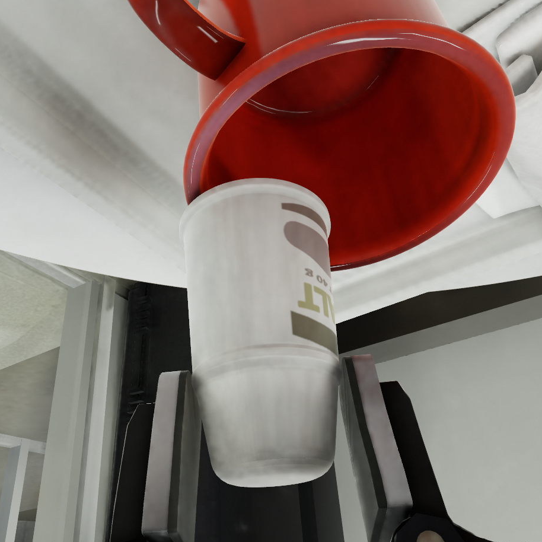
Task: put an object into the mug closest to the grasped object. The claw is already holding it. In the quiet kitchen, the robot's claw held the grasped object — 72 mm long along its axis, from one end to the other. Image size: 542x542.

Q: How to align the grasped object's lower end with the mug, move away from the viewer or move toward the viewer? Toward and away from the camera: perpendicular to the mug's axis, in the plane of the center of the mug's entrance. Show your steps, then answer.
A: Leading end at [255, 229], mug at [347, 185]
Gap along the axis ≈ 2.9 mm
Pushed straight in, it lands at [254, 222]
Its miss has a component of 18.7 px away from the viewer
Scale that way ≈ 2.23 px/mm
Offset = 18.7 / 2.23 = 8.4 mm
Final answer: Toward
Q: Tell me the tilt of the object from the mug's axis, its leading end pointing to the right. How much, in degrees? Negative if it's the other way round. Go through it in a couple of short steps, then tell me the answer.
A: Leading end at [255, 229]
50 mm back along its center line: [267, 387]
If it were straight, that would be at [271, 385]
The difference has a component of 4.7 px to the left
At about 3.94 px/mm, that's 4.7 / 3.94 = 1.2 mm
Its back end leans asin(1.2 / 50) = 1° that way, so its leading end points to the right
Final answer: +1
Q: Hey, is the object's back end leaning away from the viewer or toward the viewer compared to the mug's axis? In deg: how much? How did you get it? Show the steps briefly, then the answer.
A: If it were straight, the object would be seen about 51° from end-on
It's seen about 53° from end-on
Its back end leans 53 - 51 = 2° away from the viewer, so its leading end points toward the viewer
Final answer: Away, 2°
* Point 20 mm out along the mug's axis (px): [361, 240]
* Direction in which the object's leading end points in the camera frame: [-0.07, -0.87, 0.49]
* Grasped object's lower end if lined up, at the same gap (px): [349, 192]
